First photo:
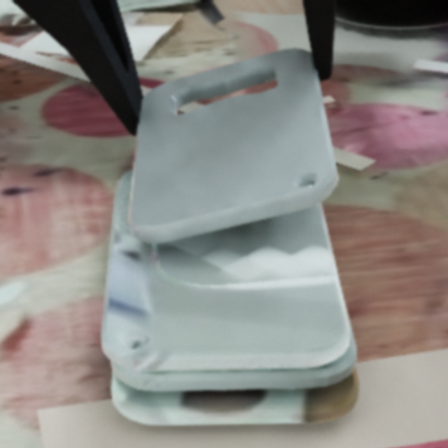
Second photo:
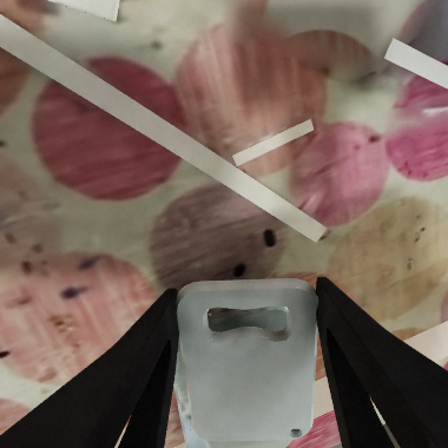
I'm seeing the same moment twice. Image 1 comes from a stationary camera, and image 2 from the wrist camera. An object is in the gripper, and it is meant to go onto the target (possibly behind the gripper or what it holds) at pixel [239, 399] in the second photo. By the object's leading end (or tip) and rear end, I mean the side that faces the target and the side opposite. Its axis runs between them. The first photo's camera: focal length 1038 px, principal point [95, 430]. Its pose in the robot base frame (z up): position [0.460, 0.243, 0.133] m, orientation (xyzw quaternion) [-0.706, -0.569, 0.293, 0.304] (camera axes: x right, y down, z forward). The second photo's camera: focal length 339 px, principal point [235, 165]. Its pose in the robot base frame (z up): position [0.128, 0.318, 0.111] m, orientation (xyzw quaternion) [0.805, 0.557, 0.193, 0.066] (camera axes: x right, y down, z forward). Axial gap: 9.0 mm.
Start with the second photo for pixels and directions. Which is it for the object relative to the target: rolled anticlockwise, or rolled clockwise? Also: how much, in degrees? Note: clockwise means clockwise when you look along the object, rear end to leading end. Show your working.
Across its leading end, its midline runs from [185, 364] to [313, 360]
Matched to the target, that would run from [185, 365] to [313, 359]
So it's rolled about 2° clockwise
So: 2° clockwise

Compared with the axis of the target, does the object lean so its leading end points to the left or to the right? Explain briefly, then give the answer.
Leading end at [249, 362]
10 mm back along its center line: [250, 390]
If it were straight, that would be at [257, 388]
The difference has a component of 7.6 px to the left
At about 3.08 px/mm, that's 7.6 / 3.08 = 2.5 mm
Its rear end leans asin(2.5 / 10) = 14° that way, so its leading end points to the right
So: Right

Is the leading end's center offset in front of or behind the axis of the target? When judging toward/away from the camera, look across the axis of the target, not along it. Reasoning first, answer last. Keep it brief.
The second photo: leading end at [249, 362], target at [239, 399]
The first photo: leading end at [230, 146], target at [218, 244]
Let g be the gap along the axis, d the offset away from the second photo's camera, and s the offset to the right in the second photo
s ≈ 7.4 mm
In the second photo it looks -9.2 mm out along the axis: 0.82 g + 0.57 d - 0.02 s = -9.2
In the first photo it looks 22.8 mm out along the axis: 0.86 g - 0.5 d + 0.08 s = 22.8
Solving: g = 9.0 mm, d = -28.9 mm
So: In front

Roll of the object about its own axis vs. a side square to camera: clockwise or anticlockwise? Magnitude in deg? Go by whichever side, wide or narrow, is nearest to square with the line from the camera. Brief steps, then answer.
Across its leading end, its midline runs from [185, 364] to [313, 360]
Square to the camera, that would run from [185, 363] to [313, 361]
So it's rolled about 1° anticlockwise
So: 1° anticlockwise

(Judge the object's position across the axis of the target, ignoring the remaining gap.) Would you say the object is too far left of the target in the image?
No

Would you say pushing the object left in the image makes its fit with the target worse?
No
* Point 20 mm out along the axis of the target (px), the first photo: [219, 159]
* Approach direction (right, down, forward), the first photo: [0.07, 0.76, 0.64]
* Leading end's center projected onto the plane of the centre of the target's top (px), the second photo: [242, 342]
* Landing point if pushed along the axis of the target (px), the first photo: [229, 180]

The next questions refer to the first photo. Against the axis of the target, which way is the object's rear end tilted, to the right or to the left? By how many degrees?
14° left

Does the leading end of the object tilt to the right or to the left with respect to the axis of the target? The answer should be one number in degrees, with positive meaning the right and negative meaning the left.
14

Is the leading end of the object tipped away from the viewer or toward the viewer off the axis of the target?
Away

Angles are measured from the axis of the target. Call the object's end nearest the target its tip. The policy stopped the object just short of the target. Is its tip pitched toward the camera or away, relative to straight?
Its tip is pitched away from the camera.
